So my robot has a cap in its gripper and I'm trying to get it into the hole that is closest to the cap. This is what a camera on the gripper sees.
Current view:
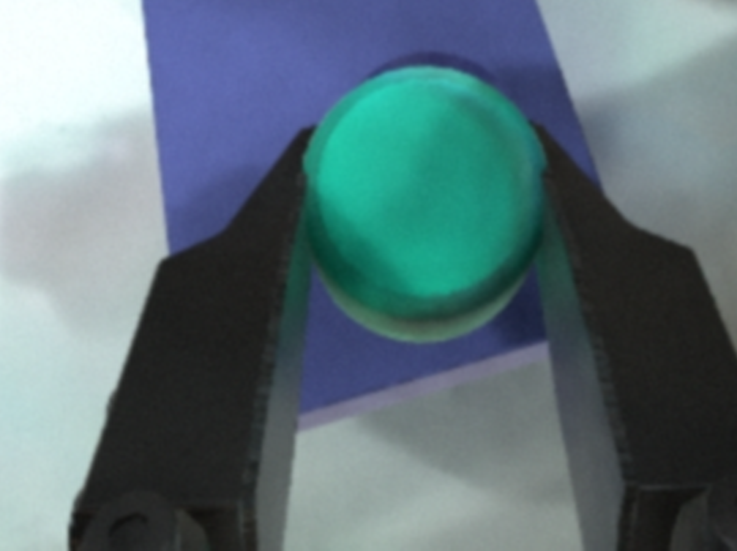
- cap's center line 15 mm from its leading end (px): [425, 186]

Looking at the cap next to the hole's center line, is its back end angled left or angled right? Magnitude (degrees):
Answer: right, 0.6°

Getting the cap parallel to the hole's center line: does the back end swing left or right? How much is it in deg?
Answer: left, 0.6°
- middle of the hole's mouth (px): [431, 141]
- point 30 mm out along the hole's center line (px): [435, 73]
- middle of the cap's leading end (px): [422, 217]
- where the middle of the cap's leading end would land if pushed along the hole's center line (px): [421, 253]
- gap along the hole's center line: 23.0 mm

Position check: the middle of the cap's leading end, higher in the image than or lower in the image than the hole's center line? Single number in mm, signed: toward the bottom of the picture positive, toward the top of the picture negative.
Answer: 17.7

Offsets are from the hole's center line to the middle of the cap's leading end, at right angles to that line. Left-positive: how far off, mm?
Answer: 1.4 mm

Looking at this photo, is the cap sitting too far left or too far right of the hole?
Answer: It's sitting too far left.
